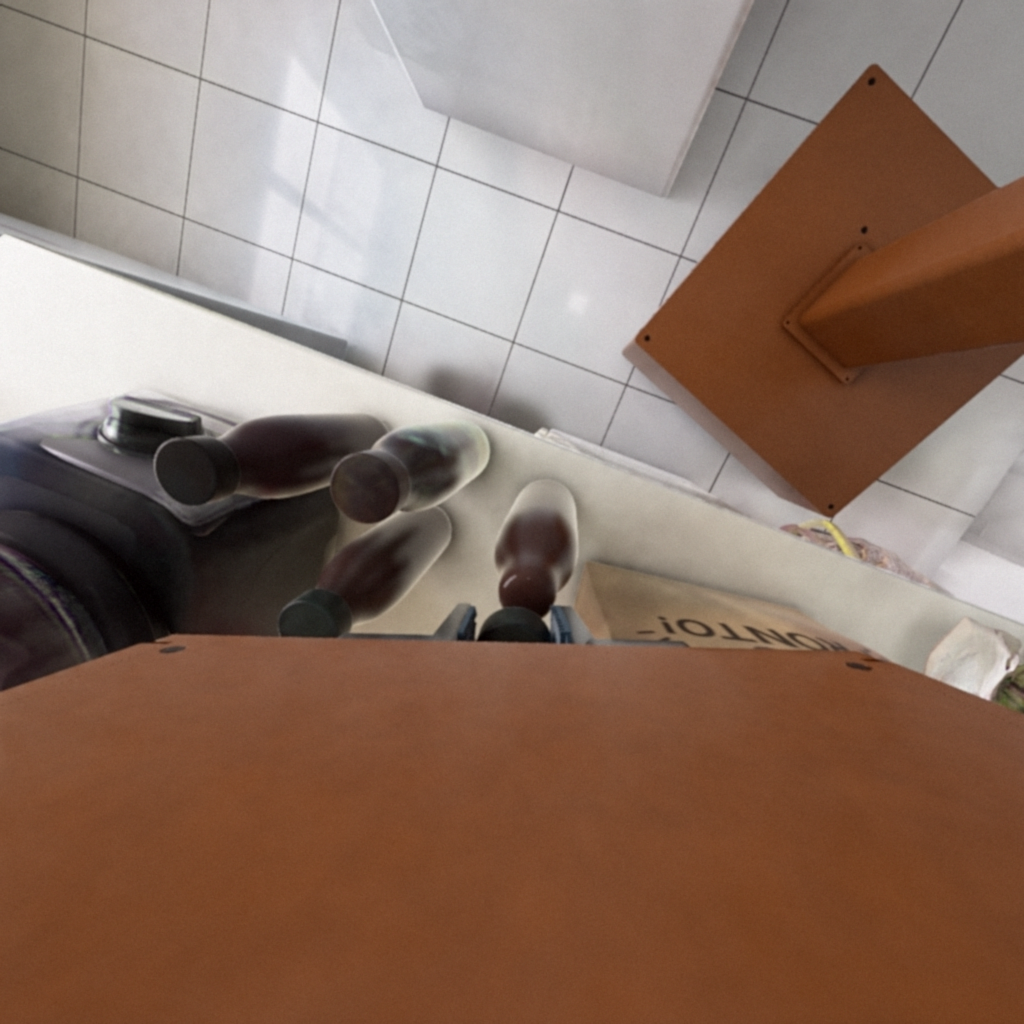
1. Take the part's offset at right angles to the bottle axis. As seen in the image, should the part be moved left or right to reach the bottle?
Right

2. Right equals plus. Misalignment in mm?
-1 mm

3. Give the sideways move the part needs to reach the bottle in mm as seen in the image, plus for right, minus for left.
+1 mm

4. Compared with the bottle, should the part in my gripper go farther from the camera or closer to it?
It should go closer to the camera.

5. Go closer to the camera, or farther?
Closer.

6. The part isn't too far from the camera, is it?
Yes, it is.
